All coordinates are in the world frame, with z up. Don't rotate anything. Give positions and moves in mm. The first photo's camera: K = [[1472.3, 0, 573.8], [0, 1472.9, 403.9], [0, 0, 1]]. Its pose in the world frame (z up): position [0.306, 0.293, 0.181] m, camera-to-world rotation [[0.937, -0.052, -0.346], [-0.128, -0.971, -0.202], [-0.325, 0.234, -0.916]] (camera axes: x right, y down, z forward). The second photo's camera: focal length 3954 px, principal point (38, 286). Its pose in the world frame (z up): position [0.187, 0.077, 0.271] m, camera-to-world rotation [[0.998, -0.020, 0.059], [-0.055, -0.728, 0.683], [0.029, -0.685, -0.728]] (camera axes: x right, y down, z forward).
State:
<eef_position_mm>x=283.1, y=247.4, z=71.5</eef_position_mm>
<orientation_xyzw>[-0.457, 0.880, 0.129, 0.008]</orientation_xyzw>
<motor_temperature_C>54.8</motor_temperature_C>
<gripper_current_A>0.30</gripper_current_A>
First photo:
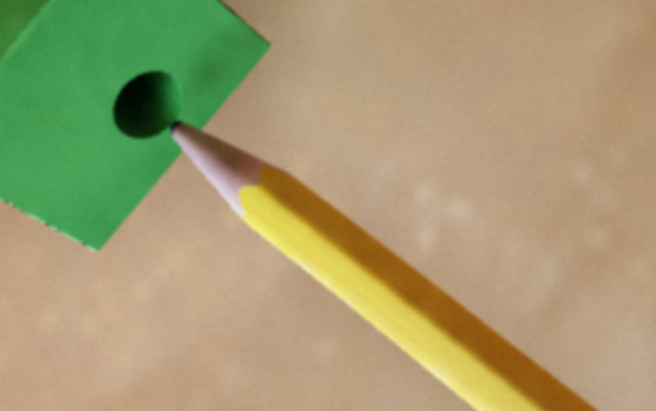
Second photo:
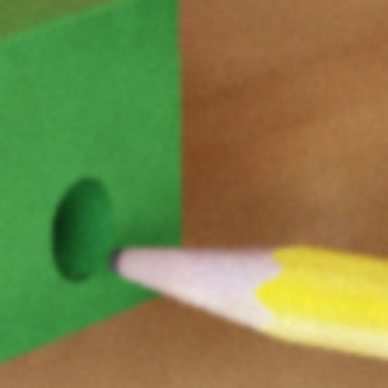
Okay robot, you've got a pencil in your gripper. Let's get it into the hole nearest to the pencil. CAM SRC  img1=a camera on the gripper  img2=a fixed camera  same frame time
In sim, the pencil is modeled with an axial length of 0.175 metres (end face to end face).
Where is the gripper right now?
x=283.1, y=247.4, z=71.5

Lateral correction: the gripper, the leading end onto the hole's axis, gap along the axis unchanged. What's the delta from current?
x=-0.1, y=0.9, z=1.8
